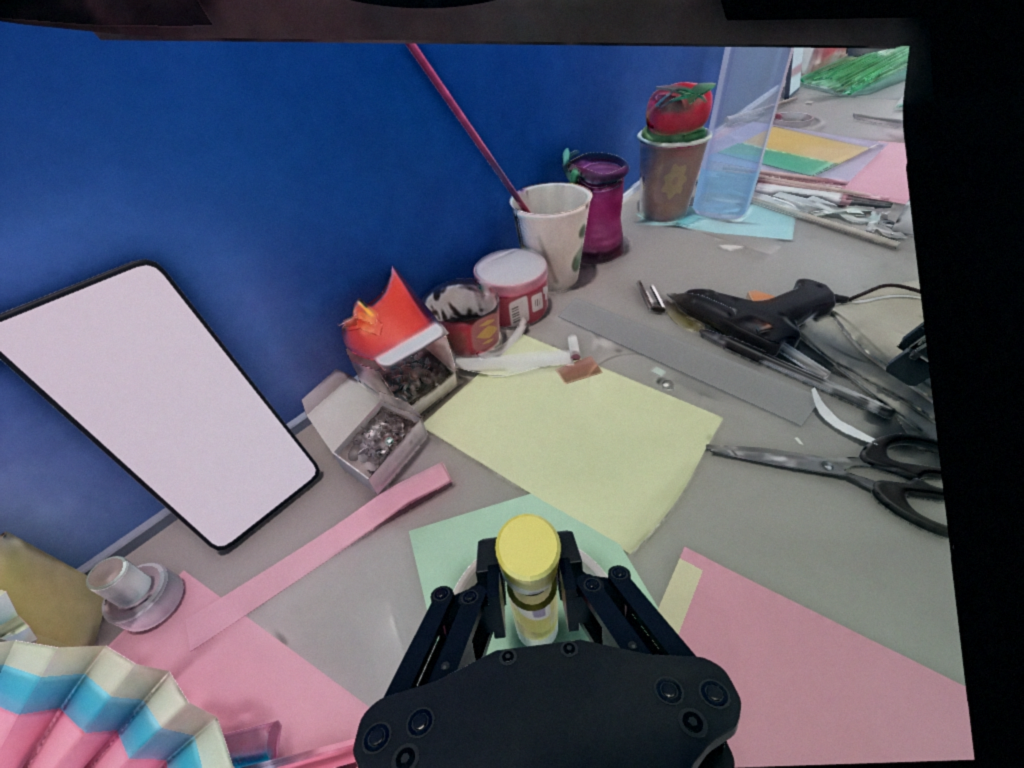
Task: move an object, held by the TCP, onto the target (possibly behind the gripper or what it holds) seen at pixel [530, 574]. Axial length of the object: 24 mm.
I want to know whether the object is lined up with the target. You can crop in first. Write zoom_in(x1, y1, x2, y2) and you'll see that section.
zoom_in(460, 500, 610, 650)
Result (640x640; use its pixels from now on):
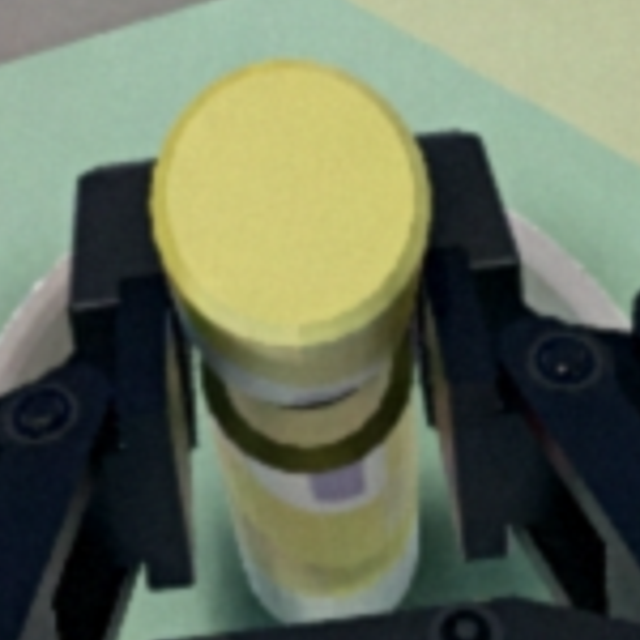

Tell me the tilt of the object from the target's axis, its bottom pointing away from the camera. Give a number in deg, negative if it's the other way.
+10
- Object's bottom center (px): (294, 270)
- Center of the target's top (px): (301, 316)
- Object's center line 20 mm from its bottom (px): (290, 206)
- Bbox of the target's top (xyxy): [213, 230, 388, 409]
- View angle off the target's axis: 21°
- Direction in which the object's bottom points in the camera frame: [0.05, 0.58, 0.81]
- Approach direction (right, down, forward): [0.08, 0.71, 0.70]
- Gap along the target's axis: 16 mm
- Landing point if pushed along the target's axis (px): (303, 341)
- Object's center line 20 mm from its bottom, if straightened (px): (280, 163)
